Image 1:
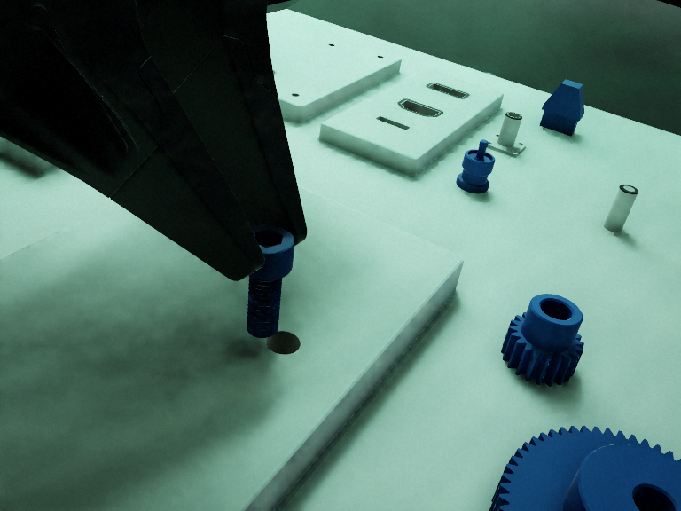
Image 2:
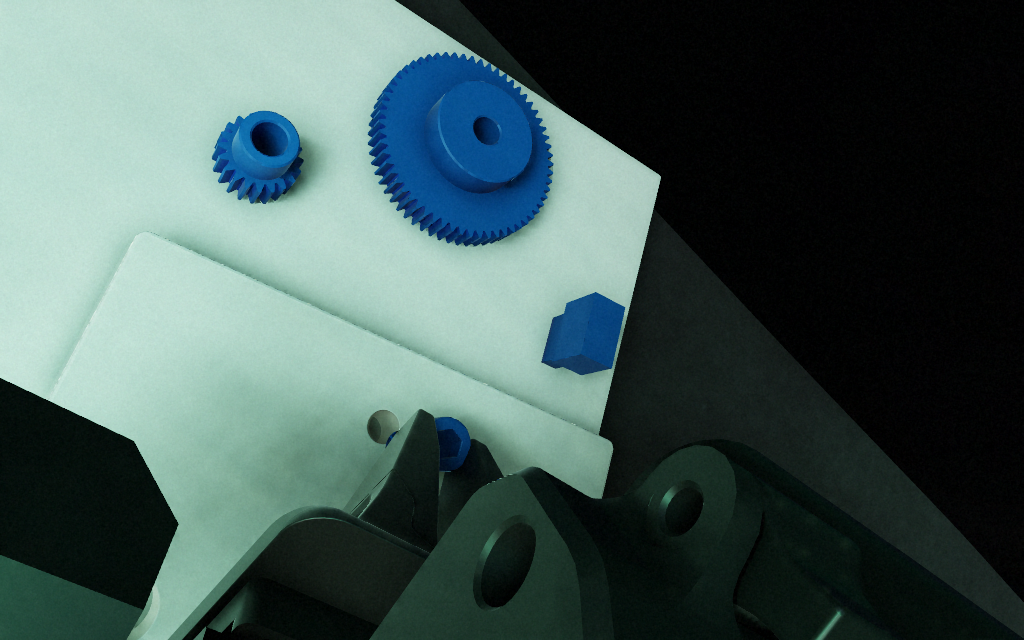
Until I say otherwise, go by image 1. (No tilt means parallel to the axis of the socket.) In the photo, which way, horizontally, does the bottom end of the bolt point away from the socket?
Right

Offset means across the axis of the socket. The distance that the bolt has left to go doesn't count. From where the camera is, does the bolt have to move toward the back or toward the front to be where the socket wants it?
back

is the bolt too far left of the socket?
yes

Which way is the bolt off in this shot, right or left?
It's off to the left.

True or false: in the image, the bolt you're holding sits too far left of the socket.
True
